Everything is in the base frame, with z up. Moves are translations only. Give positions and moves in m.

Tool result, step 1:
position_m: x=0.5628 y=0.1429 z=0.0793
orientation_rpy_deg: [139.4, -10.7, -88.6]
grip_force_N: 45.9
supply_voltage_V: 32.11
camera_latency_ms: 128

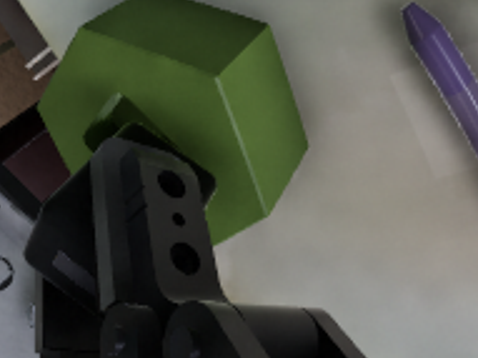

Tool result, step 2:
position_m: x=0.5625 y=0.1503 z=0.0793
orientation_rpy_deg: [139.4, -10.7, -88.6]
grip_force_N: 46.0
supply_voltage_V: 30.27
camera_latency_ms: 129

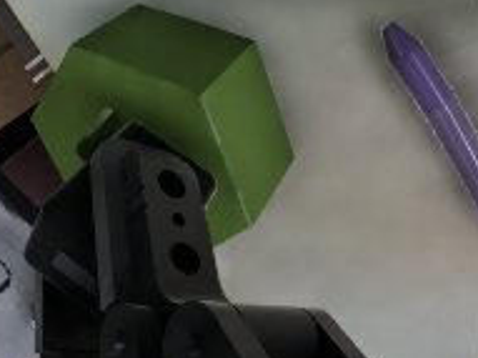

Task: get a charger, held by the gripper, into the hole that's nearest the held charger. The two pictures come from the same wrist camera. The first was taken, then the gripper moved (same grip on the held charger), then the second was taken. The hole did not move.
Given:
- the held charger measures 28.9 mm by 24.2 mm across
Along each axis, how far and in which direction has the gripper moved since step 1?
x=-0.0003 y=0.0074 z=0.0000
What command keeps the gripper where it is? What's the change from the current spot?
x=0.0000 y=0.0000 z=0.0000
